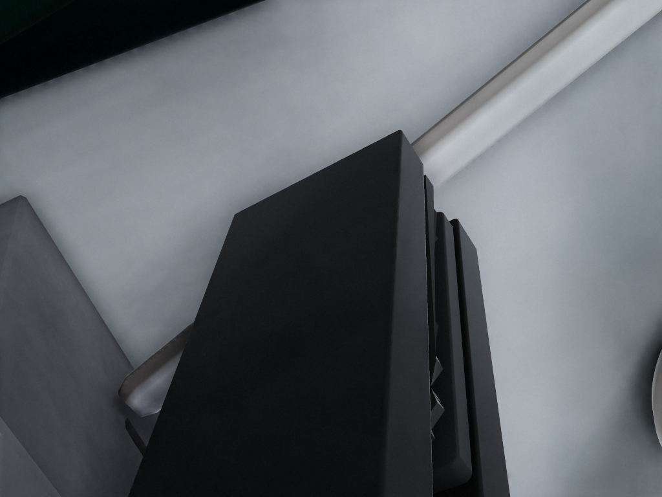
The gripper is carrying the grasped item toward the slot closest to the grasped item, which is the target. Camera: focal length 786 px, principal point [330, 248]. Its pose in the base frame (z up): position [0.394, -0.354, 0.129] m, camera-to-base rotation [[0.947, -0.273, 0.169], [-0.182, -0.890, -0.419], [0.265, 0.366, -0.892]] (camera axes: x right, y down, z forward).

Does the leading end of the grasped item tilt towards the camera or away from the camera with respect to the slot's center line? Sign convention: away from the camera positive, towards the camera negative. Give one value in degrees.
2
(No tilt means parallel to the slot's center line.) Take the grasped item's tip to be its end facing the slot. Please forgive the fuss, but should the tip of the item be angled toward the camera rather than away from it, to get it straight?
Yes
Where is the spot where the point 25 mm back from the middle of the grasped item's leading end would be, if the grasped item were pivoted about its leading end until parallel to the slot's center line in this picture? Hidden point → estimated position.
[279, 327]
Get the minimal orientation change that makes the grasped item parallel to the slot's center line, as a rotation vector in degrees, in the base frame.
[1, -5, -12]
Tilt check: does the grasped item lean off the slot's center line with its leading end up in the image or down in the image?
down
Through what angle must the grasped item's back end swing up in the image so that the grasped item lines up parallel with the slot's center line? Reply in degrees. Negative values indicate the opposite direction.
-13
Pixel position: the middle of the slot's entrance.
[139, 442]
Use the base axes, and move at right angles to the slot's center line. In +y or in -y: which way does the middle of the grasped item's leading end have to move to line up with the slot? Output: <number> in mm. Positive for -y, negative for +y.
7.3
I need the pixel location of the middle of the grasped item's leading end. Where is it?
[129, 402]
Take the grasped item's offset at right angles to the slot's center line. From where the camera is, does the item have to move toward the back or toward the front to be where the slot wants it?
back
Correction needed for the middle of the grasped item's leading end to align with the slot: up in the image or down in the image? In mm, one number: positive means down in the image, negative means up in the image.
6.2
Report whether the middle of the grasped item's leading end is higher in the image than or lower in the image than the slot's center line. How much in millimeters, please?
higher, 6.2 mm
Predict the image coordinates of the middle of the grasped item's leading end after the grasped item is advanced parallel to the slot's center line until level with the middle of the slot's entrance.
[116, 408]
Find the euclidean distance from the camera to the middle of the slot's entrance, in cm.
12.8 cm
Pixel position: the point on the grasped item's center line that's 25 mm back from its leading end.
[260, 296]
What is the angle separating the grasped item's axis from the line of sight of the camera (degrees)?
76 deg
